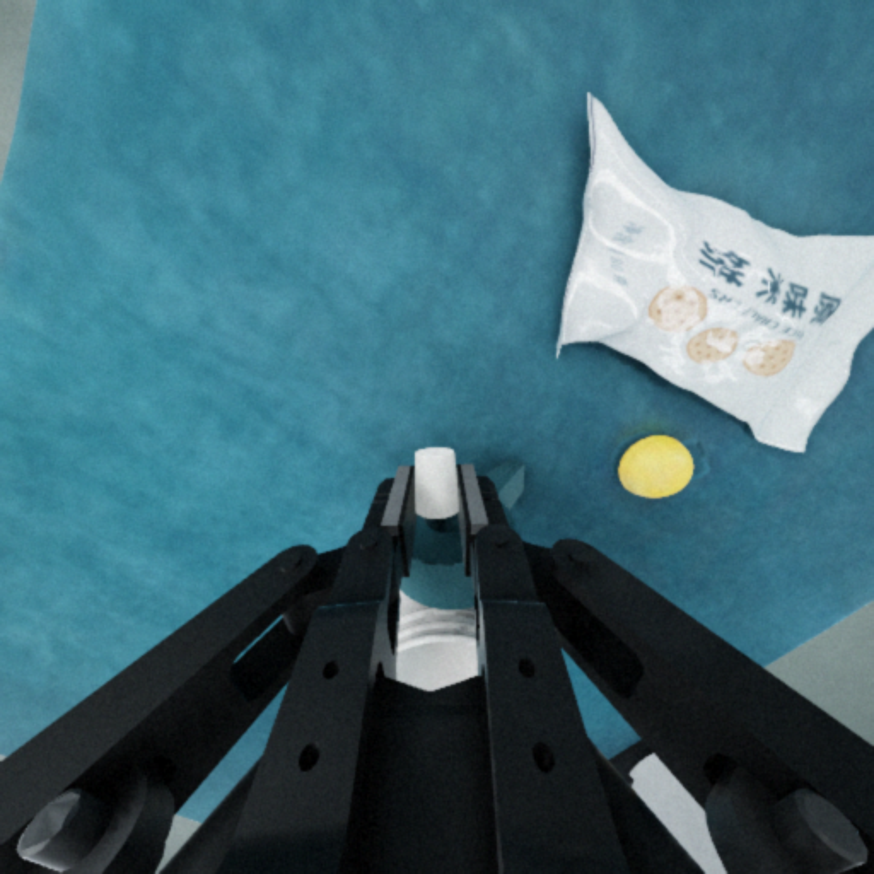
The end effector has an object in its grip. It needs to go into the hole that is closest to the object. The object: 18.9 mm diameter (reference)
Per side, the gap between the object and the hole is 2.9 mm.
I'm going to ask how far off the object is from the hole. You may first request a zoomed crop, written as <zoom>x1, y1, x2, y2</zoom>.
<zoom>320, 390, 590, 660</zoom>
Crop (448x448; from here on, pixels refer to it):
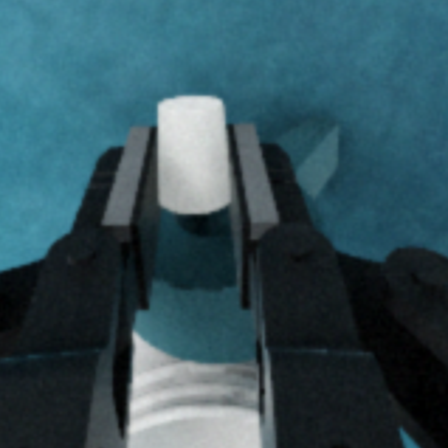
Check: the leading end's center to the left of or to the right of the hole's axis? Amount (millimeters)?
5 mm left
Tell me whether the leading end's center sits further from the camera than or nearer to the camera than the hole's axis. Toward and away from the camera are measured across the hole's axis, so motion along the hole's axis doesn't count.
nearer
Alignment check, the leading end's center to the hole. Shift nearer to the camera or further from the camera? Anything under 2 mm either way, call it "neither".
further
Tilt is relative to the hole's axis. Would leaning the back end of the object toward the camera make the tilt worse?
No
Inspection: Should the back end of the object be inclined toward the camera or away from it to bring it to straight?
The back end should be inclined 6° toward the camera.
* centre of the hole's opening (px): [214, 210]
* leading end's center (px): [194, 196]
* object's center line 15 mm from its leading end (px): [192, 140]
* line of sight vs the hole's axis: 56 deg
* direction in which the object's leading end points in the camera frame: [0.05, 0.98, 0.19]
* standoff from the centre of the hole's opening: 15 mm
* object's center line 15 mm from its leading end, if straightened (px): [191, 142]
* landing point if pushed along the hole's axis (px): [197, 246]
